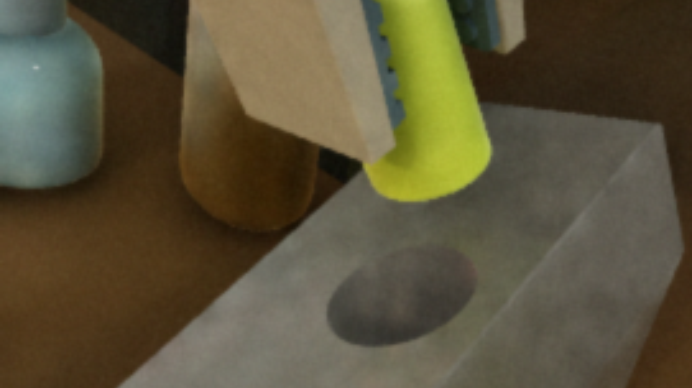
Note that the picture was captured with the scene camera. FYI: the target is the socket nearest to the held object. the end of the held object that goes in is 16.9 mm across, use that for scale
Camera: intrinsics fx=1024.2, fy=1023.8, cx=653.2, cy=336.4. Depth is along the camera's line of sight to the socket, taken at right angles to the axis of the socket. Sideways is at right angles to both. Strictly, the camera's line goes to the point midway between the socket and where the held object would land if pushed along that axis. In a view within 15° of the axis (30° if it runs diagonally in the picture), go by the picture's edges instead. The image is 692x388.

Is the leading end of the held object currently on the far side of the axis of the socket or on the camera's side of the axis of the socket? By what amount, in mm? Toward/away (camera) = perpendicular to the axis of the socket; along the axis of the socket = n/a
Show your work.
Leading end at [432, 168], socket at [402, 293]
Gap along the axis ≈ 12.0 mm
Pushed straight in, it lands at [458, 238]
Its miss has a component of 32.5 px away from the camera
Scale that way ≈ 4.06 px/mm
Offset = 32.5 / 4.06 = 8.0 mm
Final answer: far side, 8.0 mm
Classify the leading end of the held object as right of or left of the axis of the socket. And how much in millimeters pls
right, 10.0 mm
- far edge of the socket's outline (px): [388, 253]
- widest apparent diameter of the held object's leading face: 124 px
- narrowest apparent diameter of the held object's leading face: 63 px
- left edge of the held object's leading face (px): [373, 188]
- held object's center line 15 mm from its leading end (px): [396, 68]
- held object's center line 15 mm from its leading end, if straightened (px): [396, 68]
